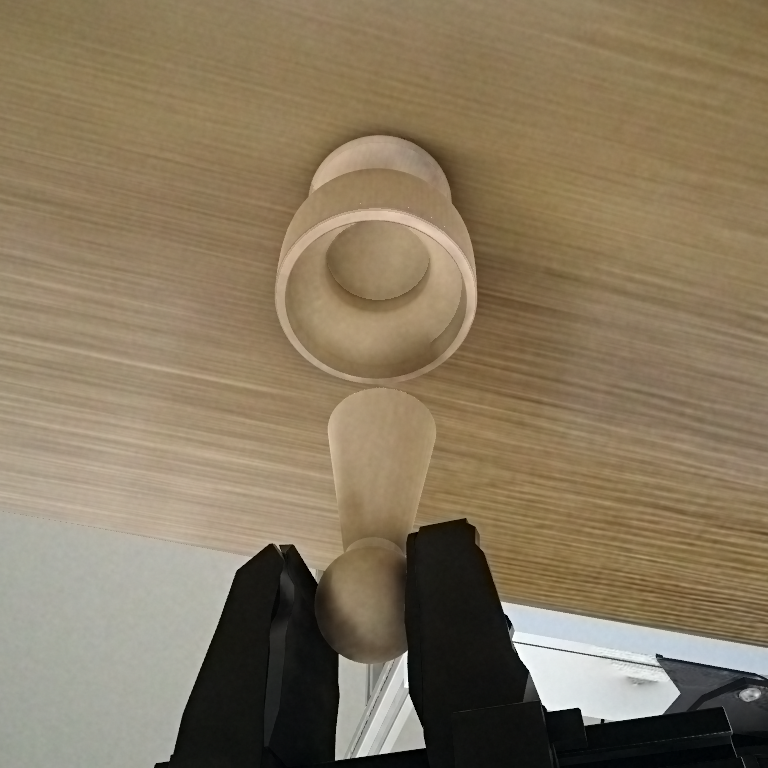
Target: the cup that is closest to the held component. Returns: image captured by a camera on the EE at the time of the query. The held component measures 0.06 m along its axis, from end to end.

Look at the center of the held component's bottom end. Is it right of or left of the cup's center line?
right
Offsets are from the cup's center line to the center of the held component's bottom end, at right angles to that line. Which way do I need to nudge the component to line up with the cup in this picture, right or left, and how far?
Left, 2.1 mm
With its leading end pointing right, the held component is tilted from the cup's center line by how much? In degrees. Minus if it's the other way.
2
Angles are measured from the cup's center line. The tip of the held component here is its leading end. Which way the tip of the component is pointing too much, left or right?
It points too much to the right.
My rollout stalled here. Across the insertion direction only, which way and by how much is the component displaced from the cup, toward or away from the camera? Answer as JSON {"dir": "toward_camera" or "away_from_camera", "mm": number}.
{"dir": "away_from_camera", "mm": 22.1}
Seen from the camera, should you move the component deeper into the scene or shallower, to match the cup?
Shallower
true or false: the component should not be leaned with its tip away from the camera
true
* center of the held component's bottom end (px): (381, 431)
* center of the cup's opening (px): (375, 304)
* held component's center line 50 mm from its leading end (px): (371, 605)
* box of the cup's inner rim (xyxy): [285, 219, 466, 377]
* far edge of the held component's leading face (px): (380, 472)
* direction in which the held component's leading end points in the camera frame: [0.03, -0.56, 0.82]
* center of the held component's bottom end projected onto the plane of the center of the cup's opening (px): (382, 380)
